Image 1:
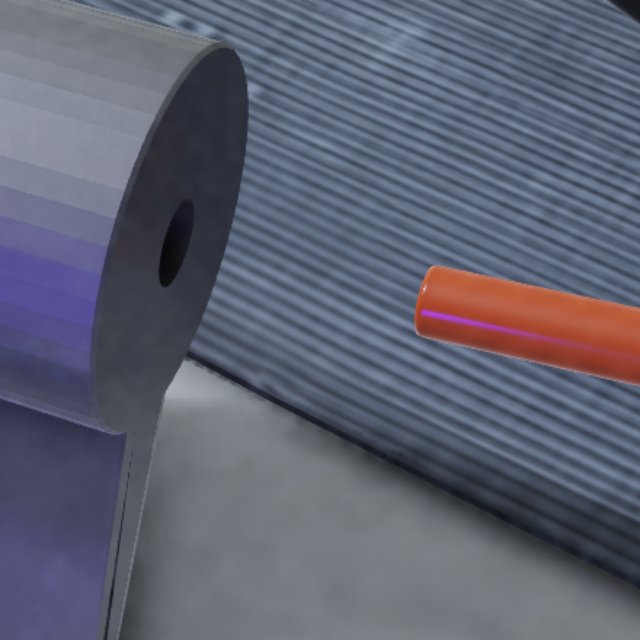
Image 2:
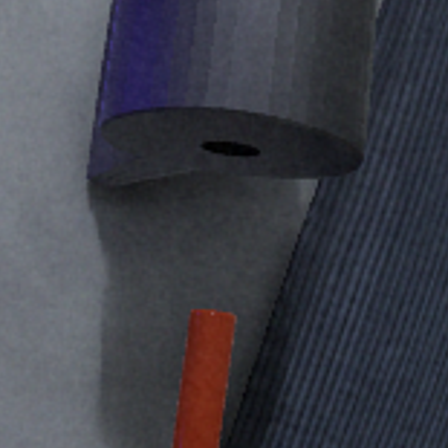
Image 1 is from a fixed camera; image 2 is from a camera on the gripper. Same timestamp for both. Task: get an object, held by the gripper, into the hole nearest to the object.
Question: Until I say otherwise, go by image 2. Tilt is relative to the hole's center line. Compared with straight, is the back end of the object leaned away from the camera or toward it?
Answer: Toward the camera

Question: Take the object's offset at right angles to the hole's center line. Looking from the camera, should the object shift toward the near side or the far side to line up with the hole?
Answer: Far side

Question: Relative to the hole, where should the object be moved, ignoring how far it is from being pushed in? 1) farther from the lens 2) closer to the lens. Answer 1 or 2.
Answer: 1

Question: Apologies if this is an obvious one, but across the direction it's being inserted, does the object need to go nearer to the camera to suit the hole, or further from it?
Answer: further
